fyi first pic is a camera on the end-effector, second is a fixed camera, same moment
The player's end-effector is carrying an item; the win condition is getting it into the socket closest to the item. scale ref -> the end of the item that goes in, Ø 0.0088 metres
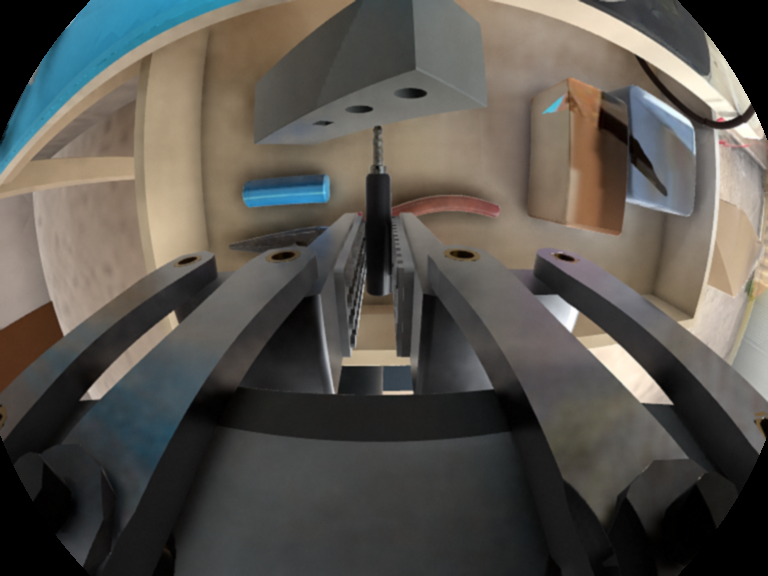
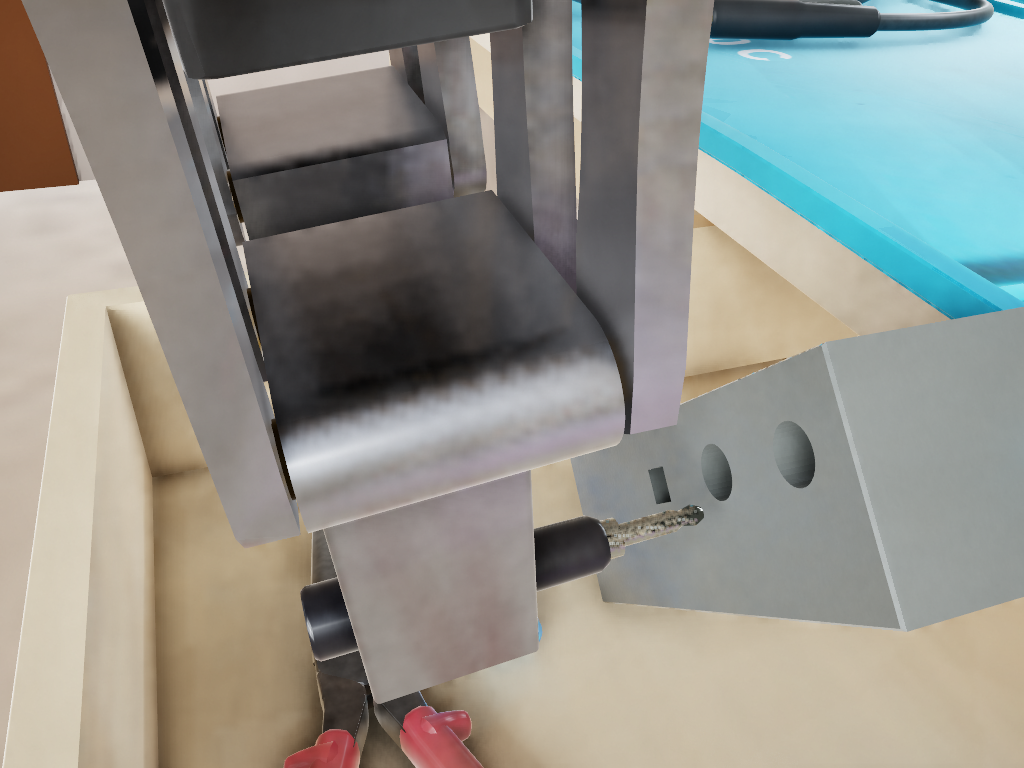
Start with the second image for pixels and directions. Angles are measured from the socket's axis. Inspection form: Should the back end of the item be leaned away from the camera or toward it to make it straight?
The back end should be leaned 3° toward the camera.

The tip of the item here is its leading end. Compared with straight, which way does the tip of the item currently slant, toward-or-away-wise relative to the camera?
Toward the camera

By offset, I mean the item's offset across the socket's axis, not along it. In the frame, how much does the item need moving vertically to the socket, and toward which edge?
5.6 mm, toward the top edge

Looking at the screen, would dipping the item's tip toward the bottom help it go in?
Yes

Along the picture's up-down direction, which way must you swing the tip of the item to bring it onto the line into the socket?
Downward

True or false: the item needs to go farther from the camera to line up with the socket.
True

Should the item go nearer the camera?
No

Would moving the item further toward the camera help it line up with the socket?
No
